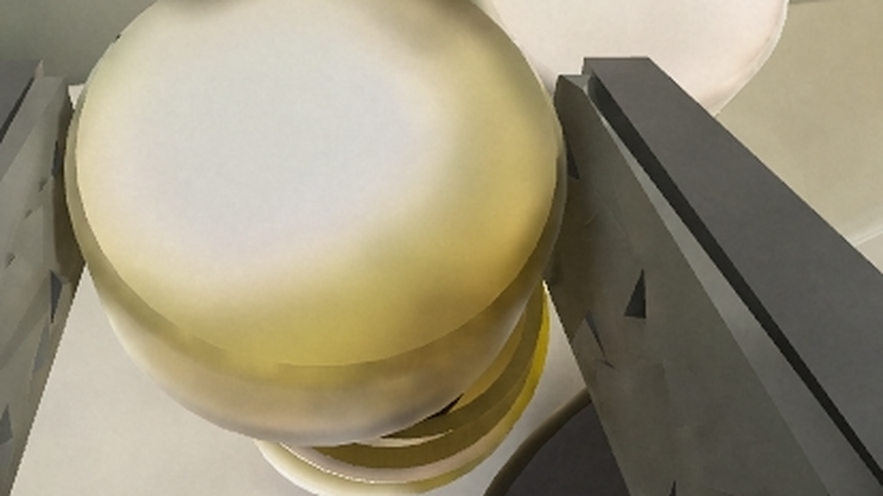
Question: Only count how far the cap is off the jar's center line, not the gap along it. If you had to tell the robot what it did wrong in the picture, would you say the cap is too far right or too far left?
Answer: I'd say it's too far left.
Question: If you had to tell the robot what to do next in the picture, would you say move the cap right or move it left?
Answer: I'd say move it right.
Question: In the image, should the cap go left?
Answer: No
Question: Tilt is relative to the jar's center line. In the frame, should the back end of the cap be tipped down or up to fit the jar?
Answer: down
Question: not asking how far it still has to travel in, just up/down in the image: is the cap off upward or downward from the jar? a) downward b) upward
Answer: b
